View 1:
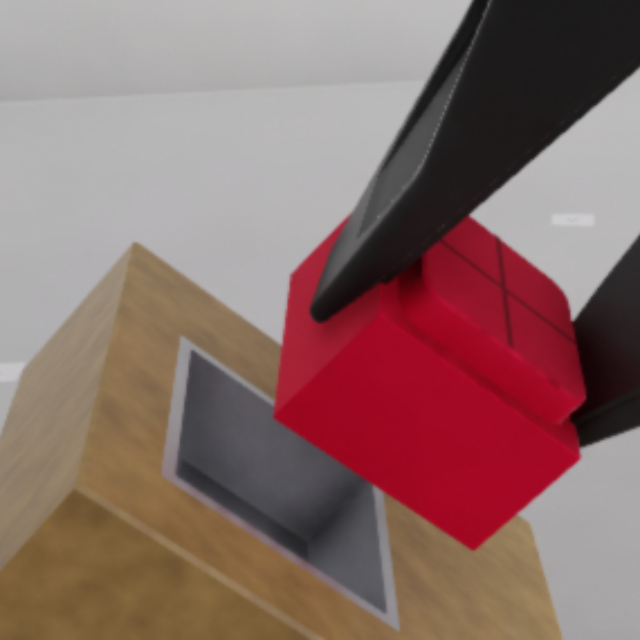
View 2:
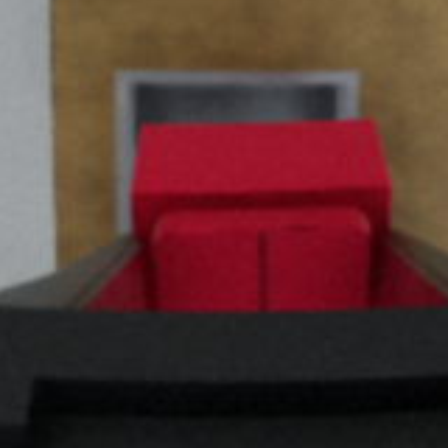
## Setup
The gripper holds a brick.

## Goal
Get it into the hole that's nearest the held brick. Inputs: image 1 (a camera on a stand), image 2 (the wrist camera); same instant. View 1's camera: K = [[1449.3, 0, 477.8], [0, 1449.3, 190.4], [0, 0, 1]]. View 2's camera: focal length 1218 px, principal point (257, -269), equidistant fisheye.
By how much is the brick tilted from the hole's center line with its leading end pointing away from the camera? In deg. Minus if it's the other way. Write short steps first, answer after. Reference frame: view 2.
If it were straight, the brick would be seen about 22° from end-on
It's seen about 31° from end-on
Its rear end leans 31 - 22 = 9° away from the camera, so its leading end points towards the camera
So: -9
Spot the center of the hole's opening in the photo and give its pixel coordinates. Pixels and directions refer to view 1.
(284, 475)
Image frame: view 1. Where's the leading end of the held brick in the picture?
(377, 407)
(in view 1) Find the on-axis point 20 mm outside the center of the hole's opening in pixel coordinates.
(384, 367)
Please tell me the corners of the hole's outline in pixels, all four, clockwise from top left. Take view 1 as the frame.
(191, 348), (371, 474), (387, 615), (175, 475)
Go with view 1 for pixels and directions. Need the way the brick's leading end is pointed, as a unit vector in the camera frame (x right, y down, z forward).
[-0.68, 0.66, 0.32]
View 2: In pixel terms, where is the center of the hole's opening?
(236, 184)
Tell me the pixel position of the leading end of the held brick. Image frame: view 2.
(259, 221)
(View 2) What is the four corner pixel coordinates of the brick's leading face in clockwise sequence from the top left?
(140, 123), (374, 117), (370, 306), (152, 312)
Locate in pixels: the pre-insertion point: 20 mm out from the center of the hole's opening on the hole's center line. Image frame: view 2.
(237, 234)
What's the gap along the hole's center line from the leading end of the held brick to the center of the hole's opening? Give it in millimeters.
15.1 mm
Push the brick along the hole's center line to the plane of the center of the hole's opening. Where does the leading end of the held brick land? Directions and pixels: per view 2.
(256, 184)
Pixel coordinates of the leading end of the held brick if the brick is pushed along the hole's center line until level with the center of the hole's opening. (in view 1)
(302, 487)
